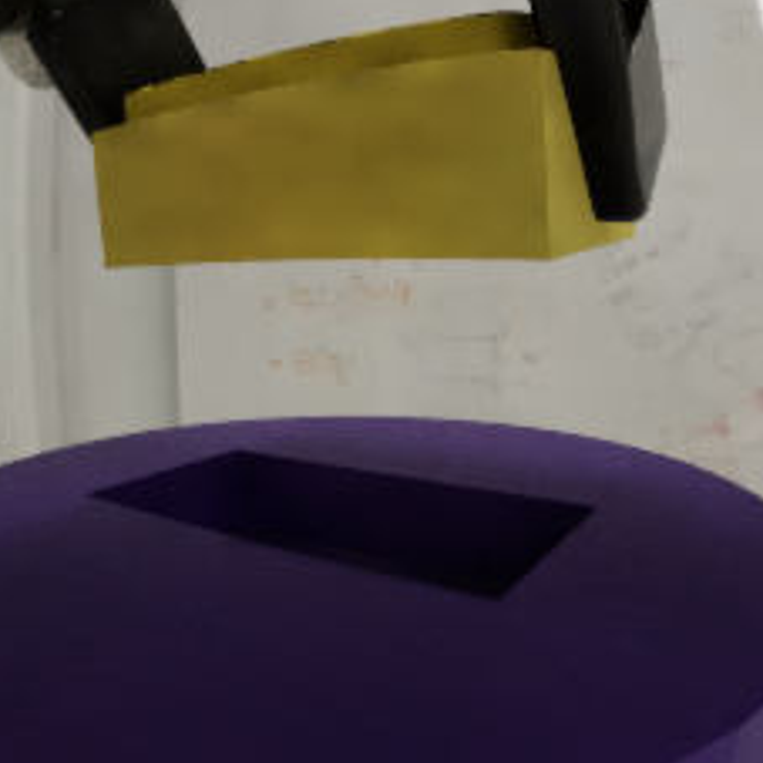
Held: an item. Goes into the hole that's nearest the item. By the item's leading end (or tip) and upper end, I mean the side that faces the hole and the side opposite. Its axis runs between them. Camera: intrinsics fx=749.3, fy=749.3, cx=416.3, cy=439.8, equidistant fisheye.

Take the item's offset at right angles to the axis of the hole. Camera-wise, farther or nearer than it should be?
Nearer
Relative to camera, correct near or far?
Far
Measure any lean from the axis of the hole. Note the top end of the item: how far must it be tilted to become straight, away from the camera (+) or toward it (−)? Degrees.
6°
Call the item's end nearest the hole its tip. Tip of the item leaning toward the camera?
No
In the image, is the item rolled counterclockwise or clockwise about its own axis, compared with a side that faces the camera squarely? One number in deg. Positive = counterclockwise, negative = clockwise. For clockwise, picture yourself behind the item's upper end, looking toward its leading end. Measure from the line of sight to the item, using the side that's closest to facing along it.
-35
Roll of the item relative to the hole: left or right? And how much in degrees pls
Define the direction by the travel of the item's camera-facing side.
left, 1 degree
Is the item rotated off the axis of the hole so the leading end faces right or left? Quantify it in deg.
right, 4 degrees
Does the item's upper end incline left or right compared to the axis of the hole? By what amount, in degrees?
left, 4 degrees
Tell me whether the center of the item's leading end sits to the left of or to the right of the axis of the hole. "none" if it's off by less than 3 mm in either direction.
right
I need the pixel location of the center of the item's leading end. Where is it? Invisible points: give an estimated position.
x=356, y=245
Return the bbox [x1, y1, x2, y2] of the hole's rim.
[83, 449, 598, 600]
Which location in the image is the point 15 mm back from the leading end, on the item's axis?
x=348, y=129
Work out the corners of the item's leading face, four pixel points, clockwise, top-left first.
x=104, y=268, x=255, y=241, x=635, y=237, x=550, y=261
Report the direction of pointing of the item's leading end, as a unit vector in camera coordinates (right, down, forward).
[0.05, 0.94, 0.33]
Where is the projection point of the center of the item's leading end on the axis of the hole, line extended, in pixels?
x=324, y=246
